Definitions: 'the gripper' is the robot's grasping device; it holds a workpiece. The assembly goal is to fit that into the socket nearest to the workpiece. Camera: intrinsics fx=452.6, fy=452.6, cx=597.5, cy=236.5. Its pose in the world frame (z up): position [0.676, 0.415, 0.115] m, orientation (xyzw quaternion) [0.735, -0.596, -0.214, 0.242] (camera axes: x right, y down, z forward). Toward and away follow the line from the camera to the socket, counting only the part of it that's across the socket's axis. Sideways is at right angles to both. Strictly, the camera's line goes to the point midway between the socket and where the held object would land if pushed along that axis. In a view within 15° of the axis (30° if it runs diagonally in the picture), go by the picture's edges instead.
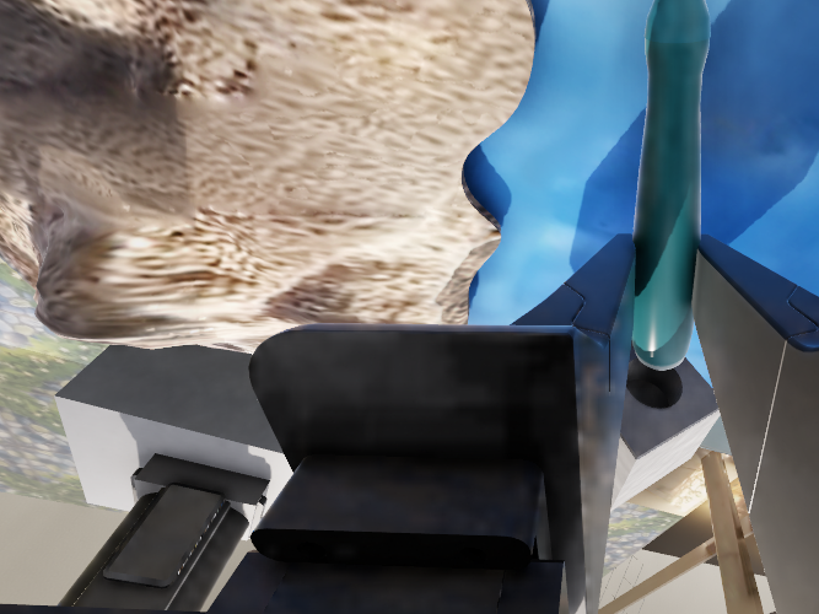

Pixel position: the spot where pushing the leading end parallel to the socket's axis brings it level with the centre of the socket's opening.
[647, 381]
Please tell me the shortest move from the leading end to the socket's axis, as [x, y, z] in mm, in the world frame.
[0.0, -1.7, -0.3]
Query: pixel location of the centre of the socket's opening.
[653, 380]
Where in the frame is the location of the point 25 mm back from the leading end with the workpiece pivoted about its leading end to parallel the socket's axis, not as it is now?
[689, 290]
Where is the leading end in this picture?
[659, 354]
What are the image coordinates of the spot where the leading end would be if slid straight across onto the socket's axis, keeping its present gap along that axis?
[665, 354]
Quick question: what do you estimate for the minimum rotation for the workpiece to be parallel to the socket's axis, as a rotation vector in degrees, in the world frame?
[0, -3, -14]
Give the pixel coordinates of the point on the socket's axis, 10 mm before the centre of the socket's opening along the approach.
[663, 359]
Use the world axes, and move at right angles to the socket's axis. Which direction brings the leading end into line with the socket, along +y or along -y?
-y
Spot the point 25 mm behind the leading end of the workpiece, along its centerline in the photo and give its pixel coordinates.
[663, 285]
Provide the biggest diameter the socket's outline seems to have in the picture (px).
62
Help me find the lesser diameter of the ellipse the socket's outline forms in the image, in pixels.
48
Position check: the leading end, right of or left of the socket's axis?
Left
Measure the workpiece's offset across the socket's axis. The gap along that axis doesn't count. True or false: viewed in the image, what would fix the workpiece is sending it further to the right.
True
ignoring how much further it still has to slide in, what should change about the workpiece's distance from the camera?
make it farther
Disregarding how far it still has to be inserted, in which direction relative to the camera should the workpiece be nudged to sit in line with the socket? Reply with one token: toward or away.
away
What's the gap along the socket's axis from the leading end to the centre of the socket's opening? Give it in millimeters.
12.5 mm
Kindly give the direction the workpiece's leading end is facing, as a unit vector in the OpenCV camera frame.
[0.04, 0.82, 0.57]
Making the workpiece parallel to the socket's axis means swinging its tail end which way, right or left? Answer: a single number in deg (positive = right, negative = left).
14
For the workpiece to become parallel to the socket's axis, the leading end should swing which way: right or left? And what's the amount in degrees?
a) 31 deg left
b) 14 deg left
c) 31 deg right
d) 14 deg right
b
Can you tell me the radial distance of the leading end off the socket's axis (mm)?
1.7
